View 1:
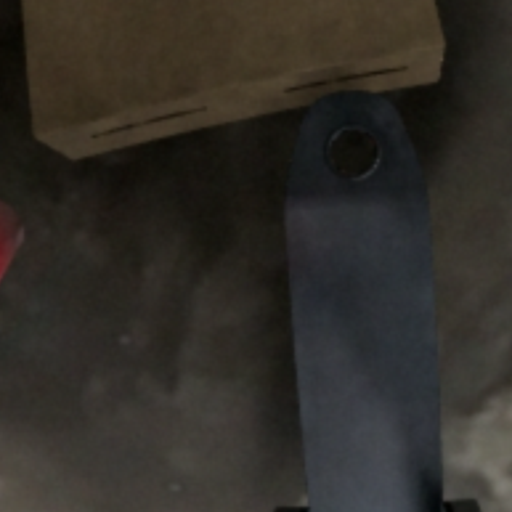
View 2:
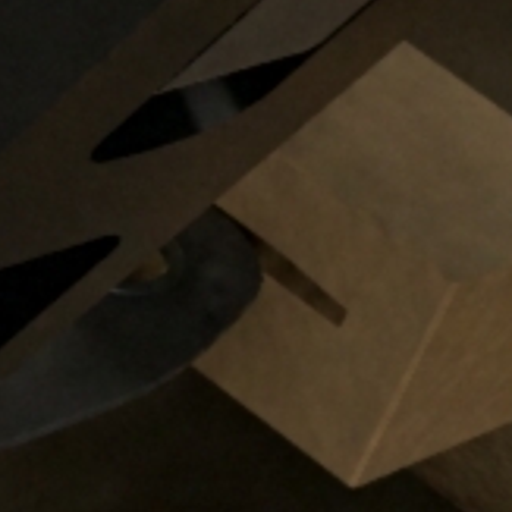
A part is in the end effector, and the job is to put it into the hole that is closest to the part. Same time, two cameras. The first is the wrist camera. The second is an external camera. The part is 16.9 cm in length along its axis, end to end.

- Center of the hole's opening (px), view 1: [345, 78]
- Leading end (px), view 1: [348, 90]
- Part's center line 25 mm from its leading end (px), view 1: [358, 229]
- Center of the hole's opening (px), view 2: [231, 231]
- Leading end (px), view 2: [219, 217]
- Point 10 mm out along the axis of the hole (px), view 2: [155, 254]
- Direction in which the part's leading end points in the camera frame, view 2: [0.64, -0.21, 0.74]
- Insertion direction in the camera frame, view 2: [0.49, -0.14, 0.86]
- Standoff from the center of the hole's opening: 3.1 mm
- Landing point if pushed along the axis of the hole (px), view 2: [242, 210]
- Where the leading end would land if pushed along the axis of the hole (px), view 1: [345, 74]
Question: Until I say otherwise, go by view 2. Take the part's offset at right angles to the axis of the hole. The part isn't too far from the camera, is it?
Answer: No, it isn't.
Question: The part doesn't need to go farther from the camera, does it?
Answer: Yes, it does.
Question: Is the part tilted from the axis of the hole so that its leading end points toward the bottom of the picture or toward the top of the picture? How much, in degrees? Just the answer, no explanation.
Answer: 1.4° up
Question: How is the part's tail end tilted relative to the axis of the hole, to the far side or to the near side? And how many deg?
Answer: 12.2° to the far side
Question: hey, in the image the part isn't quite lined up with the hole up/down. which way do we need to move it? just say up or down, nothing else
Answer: down
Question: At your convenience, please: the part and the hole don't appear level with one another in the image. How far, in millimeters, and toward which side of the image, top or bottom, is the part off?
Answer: Toward the top, 1.3 mm
